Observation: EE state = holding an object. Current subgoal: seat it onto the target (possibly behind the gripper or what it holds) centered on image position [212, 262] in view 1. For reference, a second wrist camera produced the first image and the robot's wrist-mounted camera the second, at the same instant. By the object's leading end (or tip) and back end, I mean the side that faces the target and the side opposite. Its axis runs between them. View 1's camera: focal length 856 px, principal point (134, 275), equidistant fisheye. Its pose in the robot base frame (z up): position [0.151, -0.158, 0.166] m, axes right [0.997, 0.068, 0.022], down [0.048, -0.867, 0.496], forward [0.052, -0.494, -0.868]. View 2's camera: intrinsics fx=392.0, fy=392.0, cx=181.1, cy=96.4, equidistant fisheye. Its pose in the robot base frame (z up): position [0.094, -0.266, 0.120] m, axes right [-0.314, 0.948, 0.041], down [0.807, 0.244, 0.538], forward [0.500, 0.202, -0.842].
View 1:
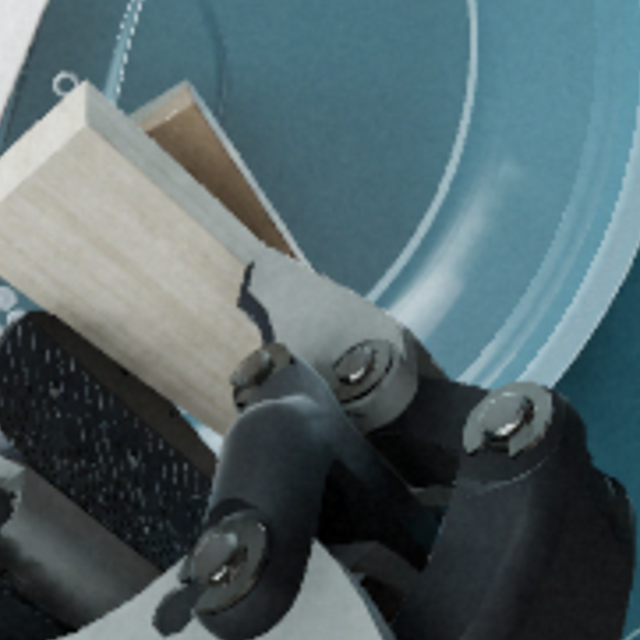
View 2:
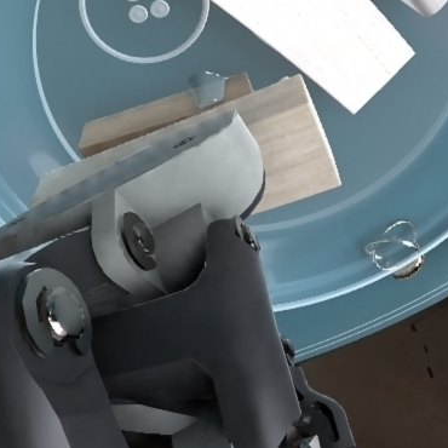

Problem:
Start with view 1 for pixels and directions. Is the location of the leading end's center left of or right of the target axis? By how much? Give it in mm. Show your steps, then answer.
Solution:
Leading end at (201, 288), target at (212, 262)
Gap along the axis ≈ 8.4 mm
Pushed straight on, it lands at (197, 266)
Its miss has a component of 14.9 px left
Scale that way ≈ 5.14 px/mm
Offset = 14.9 / 5.14 = 2.9 mm
=> left, 2.9 mm

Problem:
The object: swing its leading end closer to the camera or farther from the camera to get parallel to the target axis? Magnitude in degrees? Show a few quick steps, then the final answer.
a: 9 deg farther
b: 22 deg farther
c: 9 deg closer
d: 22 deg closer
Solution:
Leading end at (201, 288)
10 mm back along its center line: (207, 324)
If it were straight, that would be at (206, 317)
The difference has a component of 7.0 px farther from the camera
At about 4.73 px/mm, that's 7.0 / 4.73 = 1.5 mm
Its back end leans asin(1.5 / 10) = 9° that way, so its leading end points closer to the camera
=> a

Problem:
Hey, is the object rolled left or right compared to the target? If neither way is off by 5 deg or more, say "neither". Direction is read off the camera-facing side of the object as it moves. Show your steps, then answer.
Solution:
Across its leading end, its midline runs from (142, 331) to (263, 243)
Matched to the target, that would run from (134, 323) to (271, 251)
So it's rolled about 10° left
=> left

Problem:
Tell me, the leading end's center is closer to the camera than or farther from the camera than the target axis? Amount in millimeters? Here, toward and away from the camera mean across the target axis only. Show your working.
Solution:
View 1: leading end at (201, 288), target at (212, 262)
View 2: leading end at (177, 166), target at (177, 155)
Let g be the gap along the axis, d the offset away from view 1's camera, and s the offset to the right in view 1
s ≈ -2.9 mm
In view 1 it looks 4.3 mm out along the axis: 0.49 g + 0.87 d + 0.02 s = 4.3
In view 2 it looks 3.4 mm out along the axis: 0.66 g - 0.06 d + 0.75 s = 3.4
Solving: g = 8.5 mm, d = 0.2 mm
=> farther, 0.2 mm
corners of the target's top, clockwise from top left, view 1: (58, 184), (194, 97), (346, 332), (225, 398)
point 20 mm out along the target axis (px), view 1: (223, 318)
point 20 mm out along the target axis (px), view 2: (179, 200)
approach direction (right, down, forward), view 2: [-0.04, -0.54, 0.84]
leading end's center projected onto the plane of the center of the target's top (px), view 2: (176, 149)
